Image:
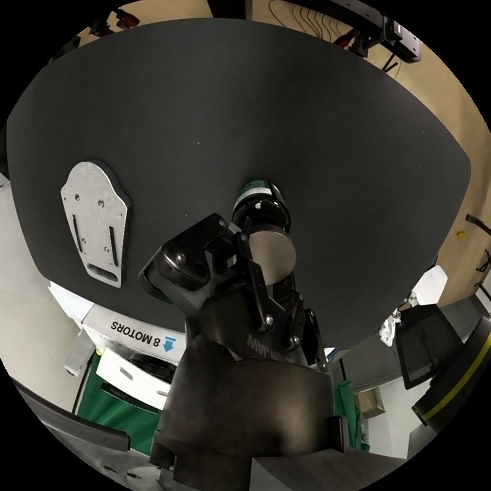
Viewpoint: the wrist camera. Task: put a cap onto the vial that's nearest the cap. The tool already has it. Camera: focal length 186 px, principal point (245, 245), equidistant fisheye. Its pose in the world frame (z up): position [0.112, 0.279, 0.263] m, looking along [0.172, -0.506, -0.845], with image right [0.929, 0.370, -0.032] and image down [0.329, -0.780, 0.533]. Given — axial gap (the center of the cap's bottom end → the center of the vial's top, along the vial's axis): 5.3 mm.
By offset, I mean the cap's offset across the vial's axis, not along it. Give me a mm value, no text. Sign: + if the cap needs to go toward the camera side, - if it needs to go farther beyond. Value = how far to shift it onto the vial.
11.1
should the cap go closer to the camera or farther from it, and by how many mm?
closer to the camera, 11.1 mm
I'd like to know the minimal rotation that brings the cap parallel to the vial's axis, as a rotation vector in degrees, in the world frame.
[5, 2, 0]
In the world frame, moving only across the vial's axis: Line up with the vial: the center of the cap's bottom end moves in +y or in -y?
+y
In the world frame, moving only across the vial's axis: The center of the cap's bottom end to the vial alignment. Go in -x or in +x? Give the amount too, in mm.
-x, 5.3 mm
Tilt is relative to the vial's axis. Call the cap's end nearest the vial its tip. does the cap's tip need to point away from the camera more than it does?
no
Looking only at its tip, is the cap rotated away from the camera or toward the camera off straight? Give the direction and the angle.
Away from the camera, 5.3°
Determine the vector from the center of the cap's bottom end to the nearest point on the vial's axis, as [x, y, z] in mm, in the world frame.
[-5.3, 9.7, 0.0]
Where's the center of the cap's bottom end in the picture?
(263, 250)
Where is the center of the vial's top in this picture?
(262, 237)
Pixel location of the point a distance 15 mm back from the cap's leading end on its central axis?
(264, 259)
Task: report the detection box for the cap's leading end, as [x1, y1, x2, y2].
[234, 223, 292, 274]
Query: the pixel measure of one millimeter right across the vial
1.1
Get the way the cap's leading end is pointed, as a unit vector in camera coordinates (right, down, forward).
[0.03, -0.45, 0.89]
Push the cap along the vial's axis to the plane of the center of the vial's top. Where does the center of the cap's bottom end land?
(263, 247)
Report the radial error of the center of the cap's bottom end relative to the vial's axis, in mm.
11.1 mm
